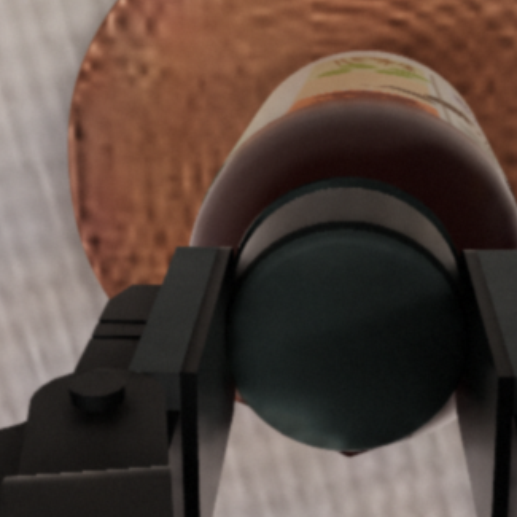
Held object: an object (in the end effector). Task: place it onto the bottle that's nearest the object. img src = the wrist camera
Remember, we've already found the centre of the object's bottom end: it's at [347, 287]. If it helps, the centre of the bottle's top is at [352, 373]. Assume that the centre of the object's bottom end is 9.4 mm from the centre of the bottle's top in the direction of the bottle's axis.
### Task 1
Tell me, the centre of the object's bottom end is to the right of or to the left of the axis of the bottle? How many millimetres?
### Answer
1.6 mm left

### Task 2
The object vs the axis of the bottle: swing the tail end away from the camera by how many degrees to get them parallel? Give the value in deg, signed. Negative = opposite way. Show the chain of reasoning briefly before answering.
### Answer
If it were straight, the object would be seen about 15° from end-on
It's seen about 21° from end-on
Its tail end leans 21 - 15 = 6° further from the camera, so its leading end points nearer to the camera
So: -6

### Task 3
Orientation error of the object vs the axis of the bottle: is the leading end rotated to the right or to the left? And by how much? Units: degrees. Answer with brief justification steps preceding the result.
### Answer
Leading end at [347, 287]
10 mm back along its center line: [346, 317]
If it were straight, that would be at [345, 308]
The difference has a component of 2.1 px to the right
At about 8.3 px/mm, that's 2.1 / 8.3 = 0.3 mm
Its tail end leans asin(0.3 / 10) = 2° that way, so its leading end points to the left
So: 2° left

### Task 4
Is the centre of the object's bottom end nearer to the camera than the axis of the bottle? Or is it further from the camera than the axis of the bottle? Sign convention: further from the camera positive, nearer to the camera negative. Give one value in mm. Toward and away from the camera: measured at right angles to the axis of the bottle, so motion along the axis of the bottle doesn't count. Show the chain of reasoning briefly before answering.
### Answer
Leading end at [347, 287], bottle at [352, 373]
Gap along the axis ≈ 9.4 mm
Pushed straight on, it lands at [348, 269]
Its miss has a component of 103.9 px nearer to the camera
Scale that way ≈ 7.1 px/mm
Offset = 103.9 / 7.1 = 14.6 mm
So: -14.6
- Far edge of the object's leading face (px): [338, 392]
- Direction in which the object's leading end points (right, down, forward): [0.03, -0.26, 0.97]
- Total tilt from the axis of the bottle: 7°
